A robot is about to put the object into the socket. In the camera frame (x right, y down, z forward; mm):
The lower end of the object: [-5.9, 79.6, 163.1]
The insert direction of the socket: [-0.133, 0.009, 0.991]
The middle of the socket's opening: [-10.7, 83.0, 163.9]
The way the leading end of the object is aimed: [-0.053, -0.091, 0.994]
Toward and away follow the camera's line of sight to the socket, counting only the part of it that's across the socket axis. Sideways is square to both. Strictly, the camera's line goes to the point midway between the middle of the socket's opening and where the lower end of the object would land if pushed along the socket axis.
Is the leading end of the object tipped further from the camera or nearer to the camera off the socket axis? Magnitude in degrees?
nearer, 5°
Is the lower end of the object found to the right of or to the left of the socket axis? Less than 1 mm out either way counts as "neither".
right
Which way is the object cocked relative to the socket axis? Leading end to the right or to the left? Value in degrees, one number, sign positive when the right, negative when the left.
5
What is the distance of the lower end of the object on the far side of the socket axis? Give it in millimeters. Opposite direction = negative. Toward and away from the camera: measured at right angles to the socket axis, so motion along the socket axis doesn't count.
-2.5
